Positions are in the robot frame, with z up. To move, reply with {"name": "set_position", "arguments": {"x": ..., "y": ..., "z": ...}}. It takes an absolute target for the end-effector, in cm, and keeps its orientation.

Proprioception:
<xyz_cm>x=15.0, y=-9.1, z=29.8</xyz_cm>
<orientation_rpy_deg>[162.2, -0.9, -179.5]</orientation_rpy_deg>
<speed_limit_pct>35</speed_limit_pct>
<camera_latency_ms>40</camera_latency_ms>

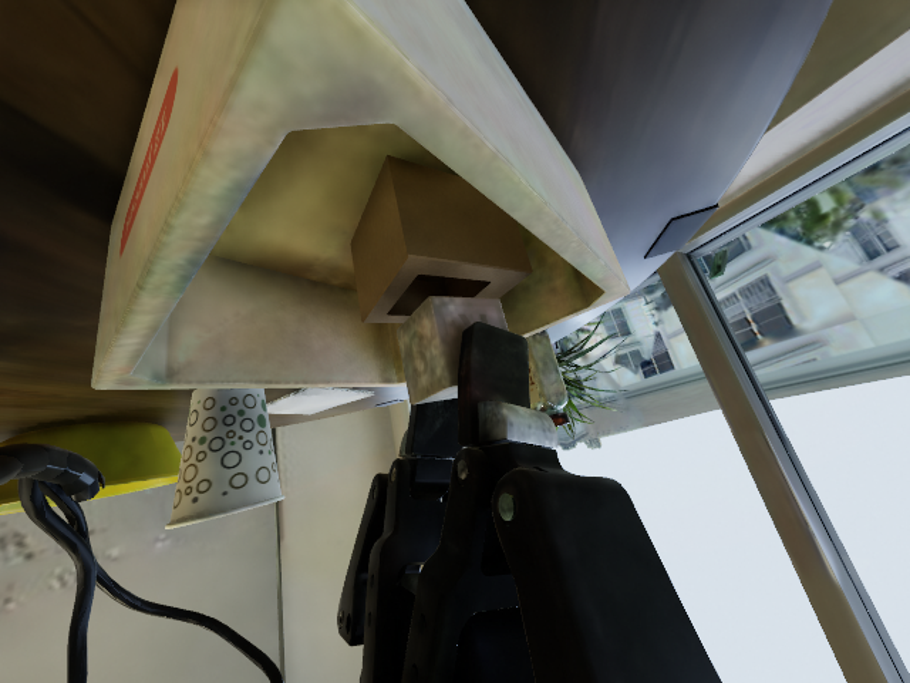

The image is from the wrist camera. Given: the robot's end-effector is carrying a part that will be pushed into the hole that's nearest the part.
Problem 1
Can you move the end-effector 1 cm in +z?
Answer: {"name": "set_position", "arguments": {"x": 15.0, "y": -9.1, "z": 30.8}}
